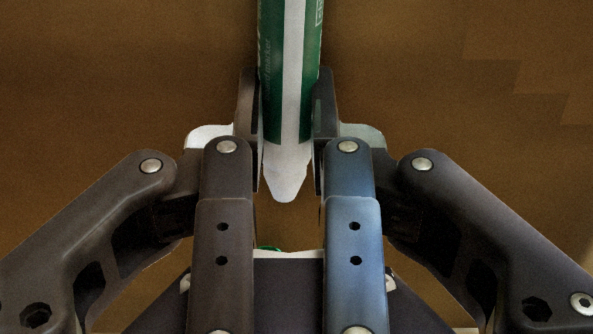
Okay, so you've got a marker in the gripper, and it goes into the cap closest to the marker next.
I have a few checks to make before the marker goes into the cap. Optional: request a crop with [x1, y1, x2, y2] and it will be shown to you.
[140, 24, 450, 334]
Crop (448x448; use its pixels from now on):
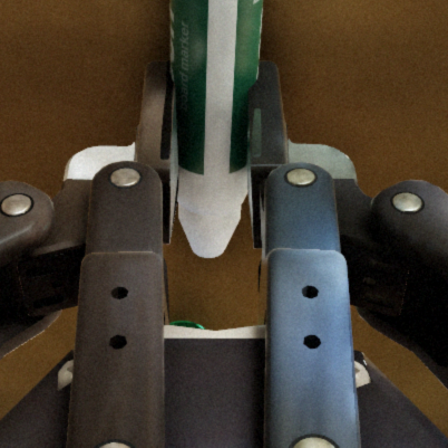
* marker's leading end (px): (208, 246)
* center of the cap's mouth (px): (182, 342)
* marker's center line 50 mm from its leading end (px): (214, 64)
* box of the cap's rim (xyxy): [154, 322, 209, 363]
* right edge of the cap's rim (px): (209, 342)
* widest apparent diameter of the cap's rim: 55 px
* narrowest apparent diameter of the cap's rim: 41 px
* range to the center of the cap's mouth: 24.1 cm
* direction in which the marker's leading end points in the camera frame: [-0.04, 0.77, 0.64]
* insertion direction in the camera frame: [-0.03, 0.78, 0.63]
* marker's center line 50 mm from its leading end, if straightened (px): (212, 61)
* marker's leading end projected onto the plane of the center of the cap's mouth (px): (206, 349)

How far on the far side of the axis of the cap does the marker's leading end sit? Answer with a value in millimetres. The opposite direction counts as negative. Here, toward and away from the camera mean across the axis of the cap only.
-2.5

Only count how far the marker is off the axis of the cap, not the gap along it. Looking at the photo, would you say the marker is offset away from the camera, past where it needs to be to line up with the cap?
No

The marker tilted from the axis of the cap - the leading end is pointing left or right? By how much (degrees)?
left, 1 degree

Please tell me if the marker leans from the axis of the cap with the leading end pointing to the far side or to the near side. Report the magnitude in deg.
far side, 1 degree

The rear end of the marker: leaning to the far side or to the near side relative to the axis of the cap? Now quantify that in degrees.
near side, 1 degree
